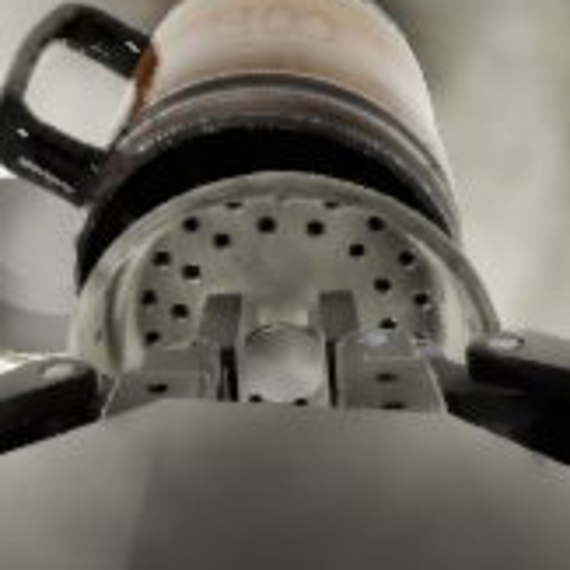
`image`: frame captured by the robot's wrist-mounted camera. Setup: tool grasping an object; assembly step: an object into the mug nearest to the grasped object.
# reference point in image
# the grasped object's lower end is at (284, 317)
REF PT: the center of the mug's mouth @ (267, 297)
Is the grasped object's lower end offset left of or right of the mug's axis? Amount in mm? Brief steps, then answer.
Leading end at (284, 317), mug at (267, 297)
Gap along the axis ≈ 6.5 mm
Pushed straight in, it lands at (284, 298)
Its miss has a component of 17.2 px right
Scale that way ≈ 4.6 px/mm
Offset = 17.2 / 4.6 = 3.7 mm
Answer: 3.7 mm right

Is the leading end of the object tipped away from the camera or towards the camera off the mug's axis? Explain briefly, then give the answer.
If it were straight, the object would be seen about 37° from end-on
It's seen about 32° from end-on
Its rear end leans 37 - 32 = 5° towards the camera, so its leading end points away from the camera
Answer: away

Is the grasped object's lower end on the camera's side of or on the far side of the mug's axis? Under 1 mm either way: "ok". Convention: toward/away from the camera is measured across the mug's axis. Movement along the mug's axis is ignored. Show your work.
Leading end at (284, 317), mug at (267, 297)
Gap along the axis ≈ 6.5 mm
Pushed straight in, it lands at (284, 298)
Its miss has a component of 0.5 px away from the camera
Scale that way ≈ 3.75 px/mm
Offset = 0.5 / 3.75 = 0.1 mm
Answer: ok

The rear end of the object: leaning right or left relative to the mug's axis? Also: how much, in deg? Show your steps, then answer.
Leading end at (284, 317)
20 mm back along its center line: (282, 374)
If it were straight, that would be at (282, 380)
The difference has a component of 0.0 px right
At about 5.25 px/mm, that's 0.0 / 5.25 = 0.0 mm
Its rear end leans asin(0.0 / 20) = 0° that way
Answer: 0°

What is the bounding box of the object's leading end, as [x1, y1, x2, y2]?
[136, 179, 435, 437]

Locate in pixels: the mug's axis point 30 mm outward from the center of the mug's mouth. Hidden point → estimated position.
(262, 391)

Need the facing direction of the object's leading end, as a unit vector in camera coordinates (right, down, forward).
[0.05, -0.40, 0.92]

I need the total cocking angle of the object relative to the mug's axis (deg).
5
